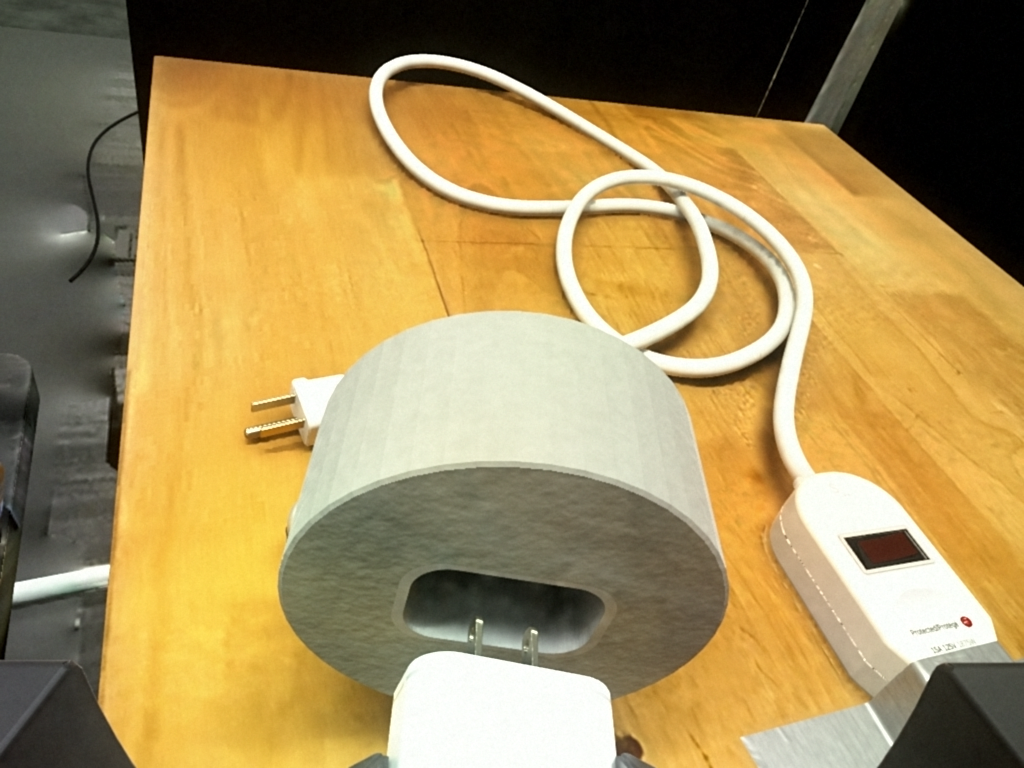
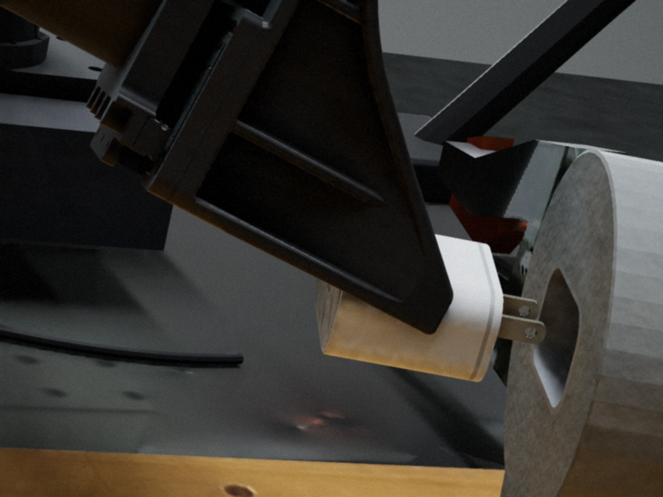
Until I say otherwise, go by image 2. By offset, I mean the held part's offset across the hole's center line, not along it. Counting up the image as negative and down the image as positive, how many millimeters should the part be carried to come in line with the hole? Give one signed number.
+2.9 mm

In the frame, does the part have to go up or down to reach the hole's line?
It has to go down in the frame.

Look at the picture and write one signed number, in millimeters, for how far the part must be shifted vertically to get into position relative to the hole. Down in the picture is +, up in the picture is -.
+2.9 mm
